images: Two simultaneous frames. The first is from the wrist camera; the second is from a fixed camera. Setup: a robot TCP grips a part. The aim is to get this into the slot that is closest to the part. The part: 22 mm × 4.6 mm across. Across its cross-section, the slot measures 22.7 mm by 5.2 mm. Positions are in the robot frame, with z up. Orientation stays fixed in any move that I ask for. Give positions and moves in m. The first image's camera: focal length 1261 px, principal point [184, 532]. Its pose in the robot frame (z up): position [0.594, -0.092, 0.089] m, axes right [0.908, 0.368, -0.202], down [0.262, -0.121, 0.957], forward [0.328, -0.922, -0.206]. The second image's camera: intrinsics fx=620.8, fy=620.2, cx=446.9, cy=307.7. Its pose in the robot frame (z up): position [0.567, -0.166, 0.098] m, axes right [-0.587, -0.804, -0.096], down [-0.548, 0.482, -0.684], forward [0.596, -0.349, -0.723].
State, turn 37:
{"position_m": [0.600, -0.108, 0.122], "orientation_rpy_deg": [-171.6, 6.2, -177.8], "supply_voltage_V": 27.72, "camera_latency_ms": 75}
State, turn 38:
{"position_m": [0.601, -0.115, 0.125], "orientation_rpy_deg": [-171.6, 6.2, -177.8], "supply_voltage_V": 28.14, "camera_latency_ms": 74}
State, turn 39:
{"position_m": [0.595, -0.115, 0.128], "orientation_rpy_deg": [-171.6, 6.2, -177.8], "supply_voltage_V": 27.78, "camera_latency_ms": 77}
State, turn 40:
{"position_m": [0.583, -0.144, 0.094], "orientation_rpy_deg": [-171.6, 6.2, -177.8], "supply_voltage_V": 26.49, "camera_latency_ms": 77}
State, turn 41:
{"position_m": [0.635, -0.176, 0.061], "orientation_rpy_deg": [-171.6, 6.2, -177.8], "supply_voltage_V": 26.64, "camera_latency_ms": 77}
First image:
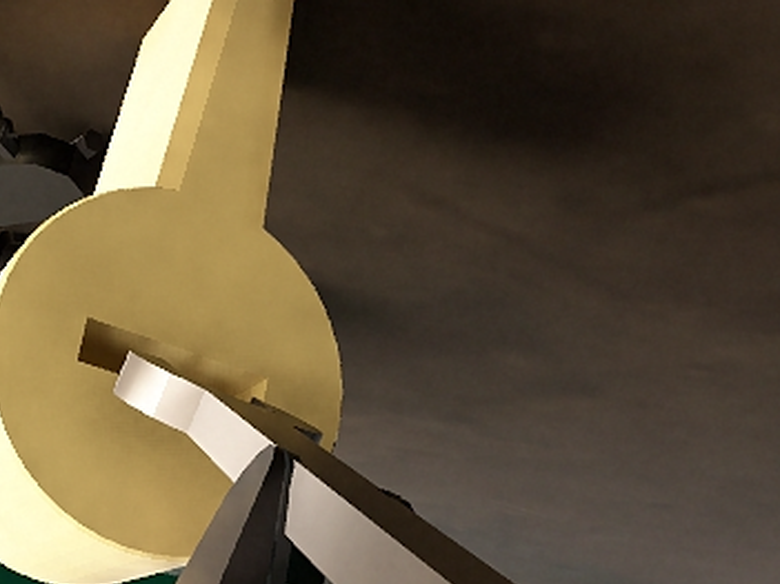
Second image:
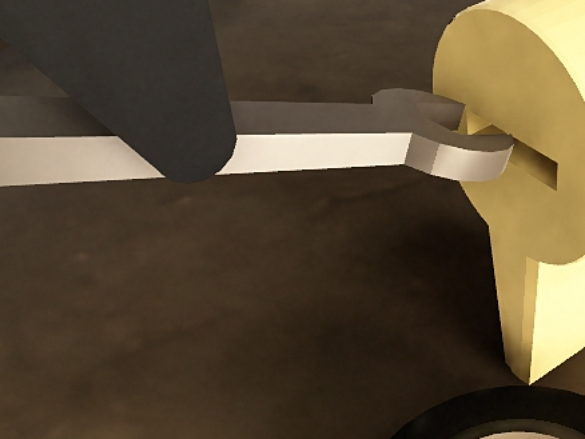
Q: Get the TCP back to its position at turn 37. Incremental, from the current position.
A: [-0.035, 0.068, 0.061]
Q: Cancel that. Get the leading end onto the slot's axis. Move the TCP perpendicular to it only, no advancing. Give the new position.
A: [0.632, -0.176, 0.058]
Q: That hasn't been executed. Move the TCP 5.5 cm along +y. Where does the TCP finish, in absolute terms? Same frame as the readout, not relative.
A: [0.635, -0.121, 0.061]
